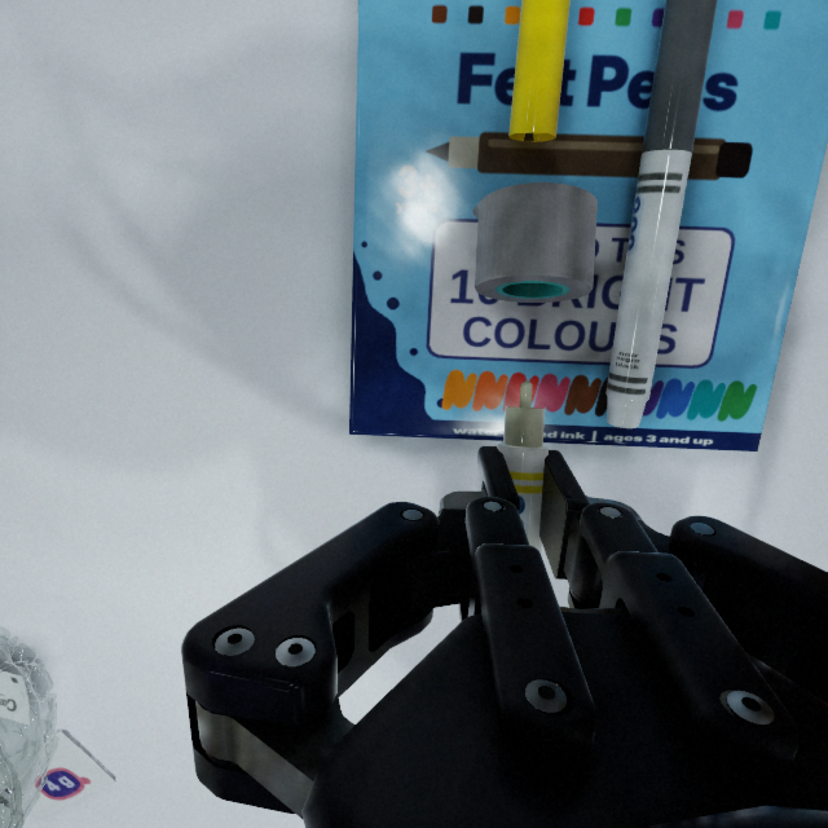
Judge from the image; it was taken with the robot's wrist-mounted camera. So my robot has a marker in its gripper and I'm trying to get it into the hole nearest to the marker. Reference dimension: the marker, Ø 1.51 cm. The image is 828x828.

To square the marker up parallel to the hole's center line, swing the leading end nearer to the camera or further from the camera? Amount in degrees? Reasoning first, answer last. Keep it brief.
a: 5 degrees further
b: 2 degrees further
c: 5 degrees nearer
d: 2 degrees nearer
If it were straight, the marker would be seen about 85° from end-on
It's seen about 90° from end-on
Its back end leans 90 - 85 = 5° further from the camera, so its leading end points nearer to the camera
Answer: a
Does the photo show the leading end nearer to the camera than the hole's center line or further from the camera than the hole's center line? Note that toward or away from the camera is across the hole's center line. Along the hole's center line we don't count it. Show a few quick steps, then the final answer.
Leading end at [526, 381], hole at [532, 290]
Gap along the axis ≈ 27.6 mm
Pushed straight in, it lands at [531, 287]
Its miss has a component of 2.7 px nearer to the camera
Scale that way ≈ 0.81 px/mm
Offset = 2.7 / 0.81 = 3.3 mm
Answer: nearer
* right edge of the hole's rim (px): [563, 290]
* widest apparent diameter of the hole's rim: 61 px
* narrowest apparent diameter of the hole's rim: 14 px
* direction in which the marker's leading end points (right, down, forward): [0.05, -1.00, -0.06]
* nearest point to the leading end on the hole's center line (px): [527, 381]
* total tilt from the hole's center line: 4 degrees
